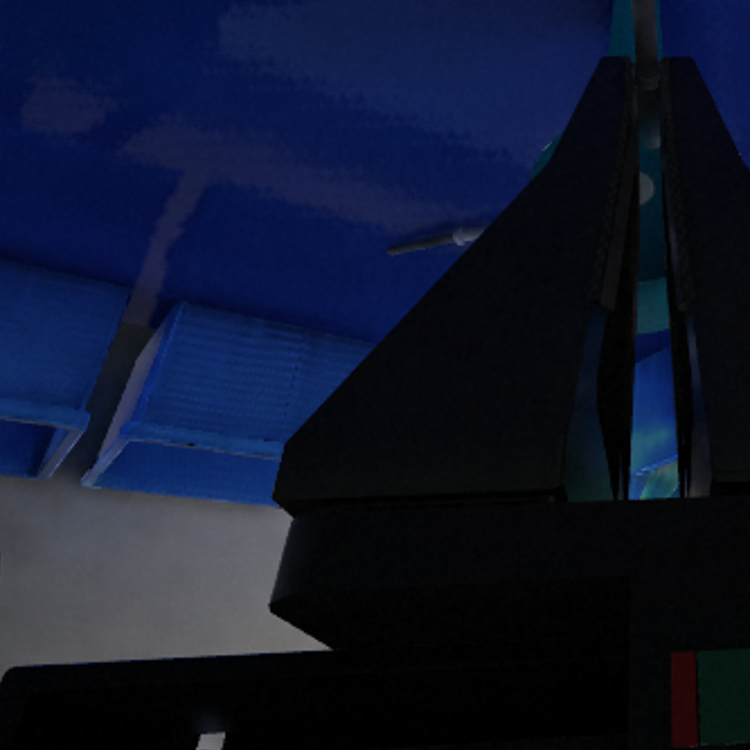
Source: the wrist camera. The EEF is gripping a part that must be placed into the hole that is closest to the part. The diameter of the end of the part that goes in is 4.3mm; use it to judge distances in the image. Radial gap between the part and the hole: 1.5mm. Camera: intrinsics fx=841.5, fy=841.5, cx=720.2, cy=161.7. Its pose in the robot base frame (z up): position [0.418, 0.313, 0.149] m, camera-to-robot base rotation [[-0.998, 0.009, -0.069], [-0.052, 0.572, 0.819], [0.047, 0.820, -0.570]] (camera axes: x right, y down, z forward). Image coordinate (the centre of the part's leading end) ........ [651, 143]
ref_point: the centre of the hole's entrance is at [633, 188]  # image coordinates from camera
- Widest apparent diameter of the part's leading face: 25 px
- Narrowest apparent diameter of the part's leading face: 21 px
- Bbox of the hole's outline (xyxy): [613, 172, 653, 205]
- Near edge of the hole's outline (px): [634, 205]
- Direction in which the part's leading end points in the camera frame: [-0.04, 0.51, 0.86]
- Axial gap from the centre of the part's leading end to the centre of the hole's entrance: 15.2 mm
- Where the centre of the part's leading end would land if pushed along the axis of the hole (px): [653, 191]
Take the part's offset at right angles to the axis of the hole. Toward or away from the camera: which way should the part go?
Away from the camera
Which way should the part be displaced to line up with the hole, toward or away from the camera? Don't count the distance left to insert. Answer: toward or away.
away
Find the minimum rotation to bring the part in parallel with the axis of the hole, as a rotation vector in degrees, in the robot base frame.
[4, 0, -1]
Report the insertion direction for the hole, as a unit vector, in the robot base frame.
[0.00, 1.00, 0.00]
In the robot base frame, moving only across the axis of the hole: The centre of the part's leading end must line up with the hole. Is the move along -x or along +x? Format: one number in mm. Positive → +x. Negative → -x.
+3.6
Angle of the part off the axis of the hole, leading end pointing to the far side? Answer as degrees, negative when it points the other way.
+4
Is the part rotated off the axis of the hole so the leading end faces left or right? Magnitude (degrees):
1 degree right
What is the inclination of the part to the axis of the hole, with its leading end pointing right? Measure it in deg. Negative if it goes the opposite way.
+1
